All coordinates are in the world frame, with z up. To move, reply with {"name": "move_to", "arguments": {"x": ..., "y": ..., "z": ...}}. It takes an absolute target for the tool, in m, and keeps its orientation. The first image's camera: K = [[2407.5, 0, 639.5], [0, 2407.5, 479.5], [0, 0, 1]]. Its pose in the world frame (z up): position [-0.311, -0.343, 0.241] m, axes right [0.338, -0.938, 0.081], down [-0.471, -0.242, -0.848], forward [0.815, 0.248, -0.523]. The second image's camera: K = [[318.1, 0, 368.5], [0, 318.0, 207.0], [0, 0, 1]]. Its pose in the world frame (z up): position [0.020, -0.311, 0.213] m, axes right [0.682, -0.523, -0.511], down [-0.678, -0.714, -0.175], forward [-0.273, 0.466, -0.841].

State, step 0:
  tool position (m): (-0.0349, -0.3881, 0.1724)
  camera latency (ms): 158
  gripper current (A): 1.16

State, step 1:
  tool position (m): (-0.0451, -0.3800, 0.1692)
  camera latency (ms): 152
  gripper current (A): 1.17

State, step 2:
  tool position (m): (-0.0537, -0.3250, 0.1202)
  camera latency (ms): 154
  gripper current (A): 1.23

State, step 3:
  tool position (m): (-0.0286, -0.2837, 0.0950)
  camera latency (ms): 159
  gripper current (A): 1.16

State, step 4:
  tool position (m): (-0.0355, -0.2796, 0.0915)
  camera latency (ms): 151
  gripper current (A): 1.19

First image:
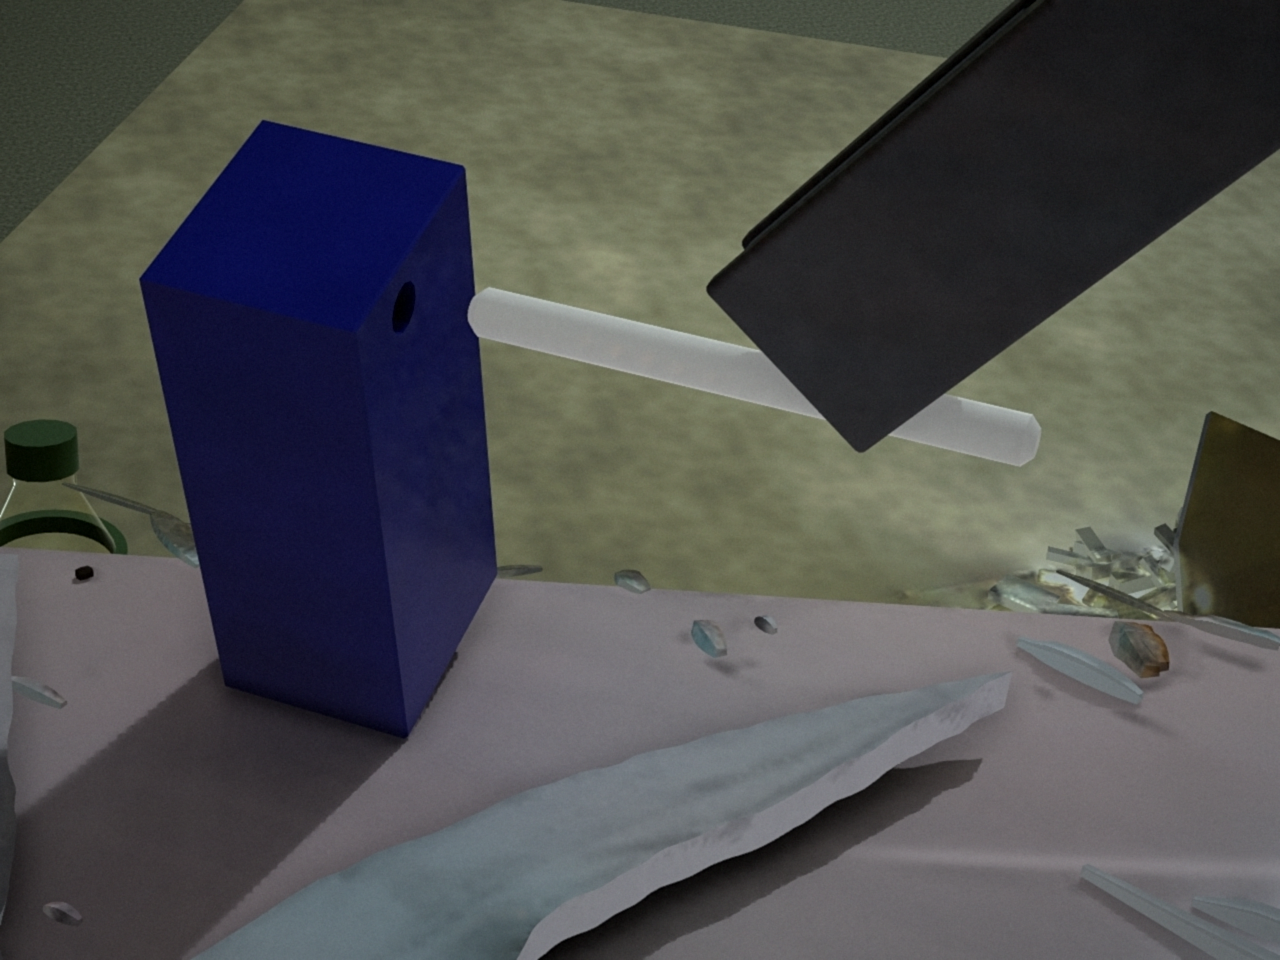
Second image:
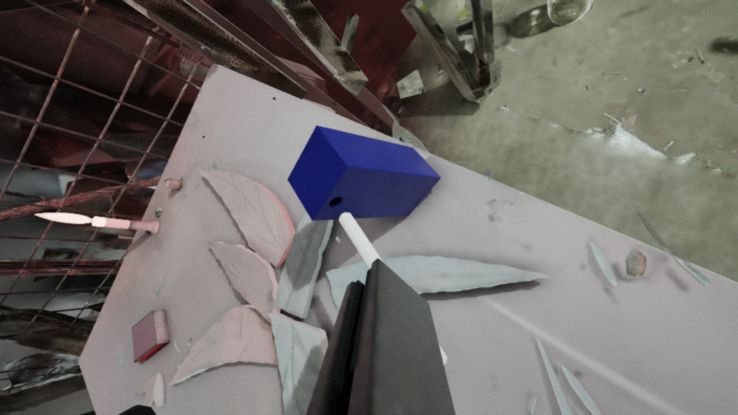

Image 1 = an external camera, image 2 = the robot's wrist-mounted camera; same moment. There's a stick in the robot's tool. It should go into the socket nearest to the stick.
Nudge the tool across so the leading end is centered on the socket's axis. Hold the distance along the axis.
{"name": "move_to", "arguments": {"x": -0.0359, "y": -0.2796, "z": 0.0893}}

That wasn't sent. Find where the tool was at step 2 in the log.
(-0.0537, -0.3250, 0.1202)
